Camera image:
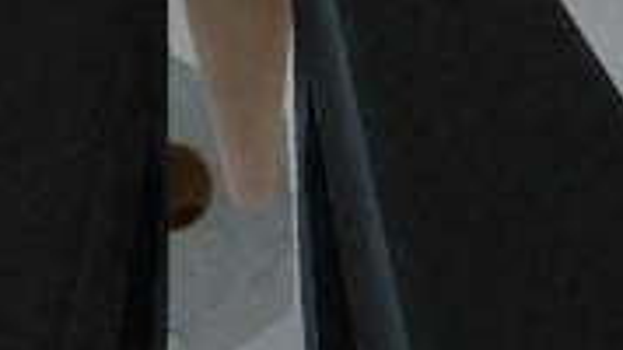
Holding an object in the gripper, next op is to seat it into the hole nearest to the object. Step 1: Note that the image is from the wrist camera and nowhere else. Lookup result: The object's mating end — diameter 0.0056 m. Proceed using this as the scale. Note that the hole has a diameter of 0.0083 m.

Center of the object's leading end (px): (252, 186)
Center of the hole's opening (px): (168, 187)
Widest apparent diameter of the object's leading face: 50 px
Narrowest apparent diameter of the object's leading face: 48 px
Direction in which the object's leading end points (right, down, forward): [0.02, 0.35, 0.94]
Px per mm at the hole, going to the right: 10.0

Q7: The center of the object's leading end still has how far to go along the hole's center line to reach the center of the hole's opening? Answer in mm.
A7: Hard to tell from nearly end-on: about 1 to 19 mm. A side view would help.
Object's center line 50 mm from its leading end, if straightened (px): (236, 61)
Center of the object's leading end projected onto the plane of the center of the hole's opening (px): (254, 205)

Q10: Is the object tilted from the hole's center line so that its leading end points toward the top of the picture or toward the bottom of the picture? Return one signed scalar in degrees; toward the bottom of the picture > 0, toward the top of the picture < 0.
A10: 0.2

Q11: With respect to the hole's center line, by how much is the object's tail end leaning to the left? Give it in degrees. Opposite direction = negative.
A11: -0.4

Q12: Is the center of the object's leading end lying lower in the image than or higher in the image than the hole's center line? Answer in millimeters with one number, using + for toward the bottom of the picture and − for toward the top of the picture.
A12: 1.8

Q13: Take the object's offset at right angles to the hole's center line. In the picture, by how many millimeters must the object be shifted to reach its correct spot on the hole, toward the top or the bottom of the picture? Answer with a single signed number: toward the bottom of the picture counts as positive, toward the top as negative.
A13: -1.8 mm
